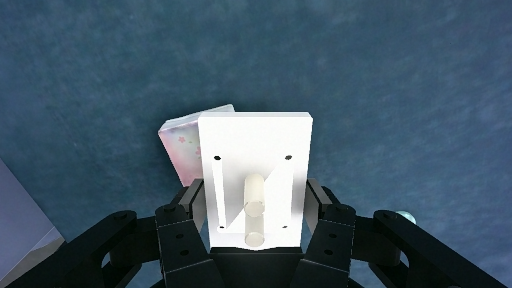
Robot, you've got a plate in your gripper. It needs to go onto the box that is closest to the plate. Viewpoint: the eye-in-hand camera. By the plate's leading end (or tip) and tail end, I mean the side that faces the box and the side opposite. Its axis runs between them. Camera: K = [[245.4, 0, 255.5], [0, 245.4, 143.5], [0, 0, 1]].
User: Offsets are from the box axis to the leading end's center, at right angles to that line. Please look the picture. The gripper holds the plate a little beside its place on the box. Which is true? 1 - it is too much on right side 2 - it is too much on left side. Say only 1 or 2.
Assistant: 1
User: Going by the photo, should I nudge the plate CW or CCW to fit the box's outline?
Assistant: Nudge it 16° CCW.
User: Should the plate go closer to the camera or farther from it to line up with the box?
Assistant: Farther
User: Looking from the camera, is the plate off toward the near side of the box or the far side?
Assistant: Near side
